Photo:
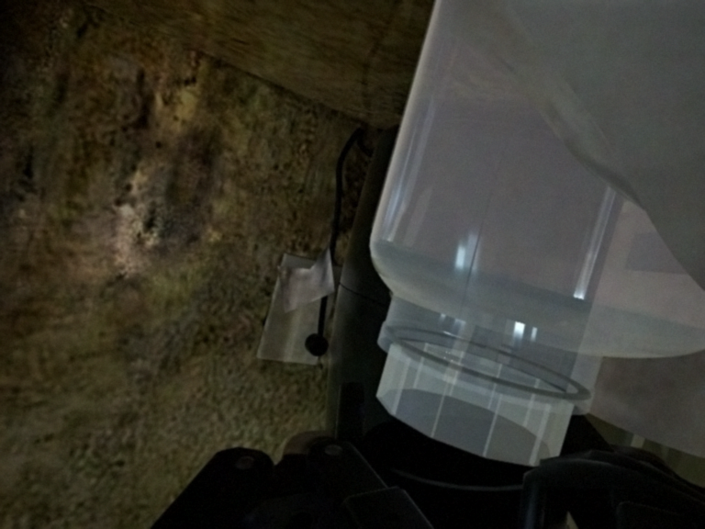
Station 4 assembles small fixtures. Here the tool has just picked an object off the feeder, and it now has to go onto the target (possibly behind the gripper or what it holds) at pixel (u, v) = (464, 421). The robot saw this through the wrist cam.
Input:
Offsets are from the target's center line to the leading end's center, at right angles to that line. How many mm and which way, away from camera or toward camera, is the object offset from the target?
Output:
2.7 mm away from the camera.
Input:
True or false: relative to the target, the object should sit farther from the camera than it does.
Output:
False
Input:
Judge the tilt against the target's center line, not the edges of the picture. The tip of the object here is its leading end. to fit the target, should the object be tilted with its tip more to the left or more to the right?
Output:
right
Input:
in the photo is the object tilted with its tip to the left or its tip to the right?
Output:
left
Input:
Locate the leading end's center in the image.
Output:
[460, 445]
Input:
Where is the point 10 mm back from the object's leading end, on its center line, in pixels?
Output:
[459, 481]
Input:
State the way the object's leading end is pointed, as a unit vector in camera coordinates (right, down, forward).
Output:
[0.02, -1.00, -0.02]
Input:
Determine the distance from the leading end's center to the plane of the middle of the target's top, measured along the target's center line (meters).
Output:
0.0075
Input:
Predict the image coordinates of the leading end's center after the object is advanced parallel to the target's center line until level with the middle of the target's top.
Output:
[468, 419]
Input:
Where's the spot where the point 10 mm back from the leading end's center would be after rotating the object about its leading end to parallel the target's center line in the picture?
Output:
[450, 480]
